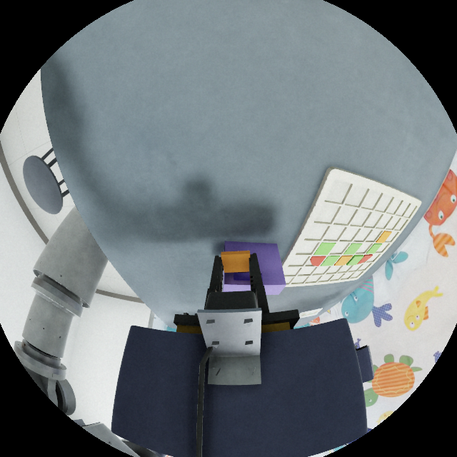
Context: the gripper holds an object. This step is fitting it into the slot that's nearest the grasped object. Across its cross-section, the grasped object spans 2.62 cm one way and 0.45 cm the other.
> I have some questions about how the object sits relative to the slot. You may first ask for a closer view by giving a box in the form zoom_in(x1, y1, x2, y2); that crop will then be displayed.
zoom_in(170, 210, 280, 320)
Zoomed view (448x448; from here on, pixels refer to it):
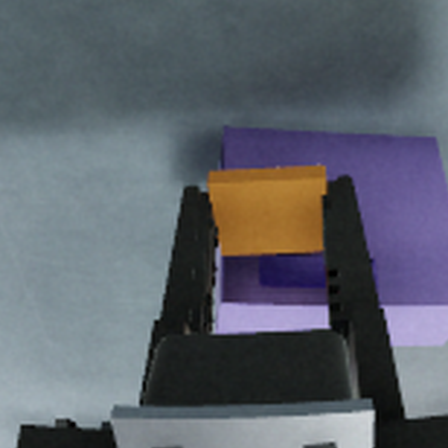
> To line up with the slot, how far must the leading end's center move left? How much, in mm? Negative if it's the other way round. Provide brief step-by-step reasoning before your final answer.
Leading end at [274, 247], slot at [319, 272]
Gap along the axis ≈ 8.5 mm
Pushed straight in, it lands at [270, 264]
Its miss has a component of 49.3 px left
Scale that way ≈ 3.88 px/mm
Offset = 49.3 / 3.88 = 12.7 mm
Final answer: -12.7
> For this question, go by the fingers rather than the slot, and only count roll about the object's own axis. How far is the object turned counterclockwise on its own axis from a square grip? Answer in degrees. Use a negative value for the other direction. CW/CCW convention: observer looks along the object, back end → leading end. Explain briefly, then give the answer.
Across its leading end, its midline runs from [221, 249] to [327, 244]
Square in the fingers, that would run from [221, 249] to [327, 243]
So it's rolled about 1° clockwise
Final answer: -1
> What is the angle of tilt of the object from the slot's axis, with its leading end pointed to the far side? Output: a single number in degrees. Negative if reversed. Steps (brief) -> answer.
Leading end at [274, 247]
20 mm back along its center line: [268, 193]
If it were straight, that would be at [285, 200]
The difference has a component of 3.2 px to the far side
At about 3.57 px/mm, that's 3.2 / 3.57 = 0.9 mm
Its back end leans asin(0.9 / 20) = 3° that way, so its leading end points to the near side
Final answer: -3
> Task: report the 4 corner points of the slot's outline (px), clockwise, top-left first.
[258, 254], [375, 257], [379, 288], [259, 286]
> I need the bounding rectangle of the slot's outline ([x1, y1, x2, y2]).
[258, 254, 379, 288]
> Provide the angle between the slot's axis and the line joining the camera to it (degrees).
32 degrees
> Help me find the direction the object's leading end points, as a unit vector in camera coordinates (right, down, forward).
[0.10, 0.78, 0.61]
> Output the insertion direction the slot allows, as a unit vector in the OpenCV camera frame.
[-0.09, 0.71, 0.70]
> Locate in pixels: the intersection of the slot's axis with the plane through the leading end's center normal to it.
[325, 255]
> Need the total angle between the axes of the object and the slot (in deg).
13 degrees
